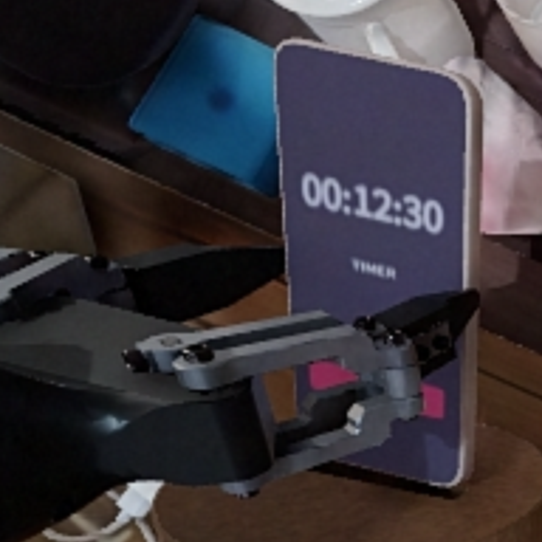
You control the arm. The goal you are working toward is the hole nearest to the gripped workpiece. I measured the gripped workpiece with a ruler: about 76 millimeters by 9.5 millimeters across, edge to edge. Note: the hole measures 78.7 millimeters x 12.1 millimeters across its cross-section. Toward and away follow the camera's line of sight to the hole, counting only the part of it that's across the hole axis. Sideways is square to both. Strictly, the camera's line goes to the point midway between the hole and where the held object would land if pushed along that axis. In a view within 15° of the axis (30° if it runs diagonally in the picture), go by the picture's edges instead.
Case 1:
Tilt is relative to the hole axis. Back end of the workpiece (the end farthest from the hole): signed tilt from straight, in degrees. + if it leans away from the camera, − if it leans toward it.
3.4°
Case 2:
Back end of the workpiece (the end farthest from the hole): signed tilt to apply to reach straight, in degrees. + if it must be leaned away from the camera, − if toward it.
-3.4°
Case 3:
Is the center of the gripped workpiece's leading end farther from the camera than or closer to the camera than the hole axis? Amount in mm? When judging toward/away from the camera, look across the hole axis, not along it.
Hard to tell from this view: probably between 5.0 mm closer and 7.0 mm farther. A closer look or another angle would help.
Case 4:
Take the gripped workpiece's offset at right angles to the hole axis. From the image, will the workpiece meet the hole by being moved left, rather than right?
Yes
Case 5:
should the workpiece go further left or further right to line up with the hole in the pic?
further left
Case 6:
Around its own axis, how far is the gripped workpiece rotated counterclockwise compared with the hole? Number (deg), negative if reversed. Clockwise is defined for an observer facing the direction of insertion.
-1.4
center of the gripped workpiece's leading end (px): (386, 471)
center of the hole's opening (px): (376, 476)
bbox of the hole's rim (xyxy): [279, 453, 471, 500]
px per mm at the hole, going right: 2.7
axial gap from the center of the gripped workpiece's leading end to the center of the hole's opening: 3.8 mm
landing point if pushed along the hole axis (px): (387, 478)
